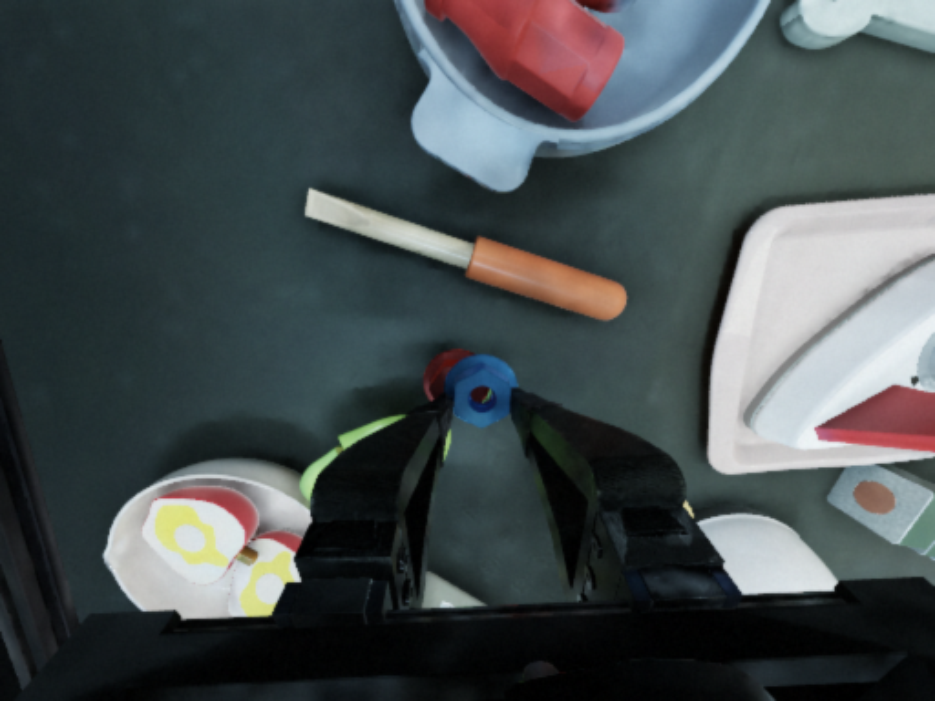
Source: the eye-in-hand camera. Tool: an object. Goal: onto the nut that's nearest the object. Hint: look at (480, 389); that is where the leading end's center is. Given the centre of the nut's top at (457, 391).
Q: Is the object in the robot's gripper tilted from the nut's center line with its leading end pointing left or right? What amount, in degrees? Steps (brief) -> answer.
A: Leading end at (480, 389)
10 mm back along its center line: (481, 396)
If it were straight, that would be at (482, 398)
The difference has a component of 0.7 px left
At about 2.26 px/mm, that's 0.7 / 2.26 = 0.3 mm
Its rear end leans asin(0.3 / 10) = 2° that way, so its leading end points right
Answer: right, 2°
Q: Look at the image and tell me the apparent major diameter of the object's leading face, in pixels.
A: 74 px
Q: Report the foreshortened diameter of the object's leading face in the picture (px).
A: 69 px
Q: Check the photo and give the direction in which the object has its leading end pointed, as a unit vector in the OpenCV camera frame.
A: [-0.01, -0.22, 0.98]
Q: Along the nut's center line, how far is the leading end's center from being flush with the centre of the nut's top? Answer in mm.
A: 1.4 mm
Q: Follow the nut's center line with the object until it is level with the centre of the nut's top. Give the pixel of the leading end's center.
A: (480, 388)
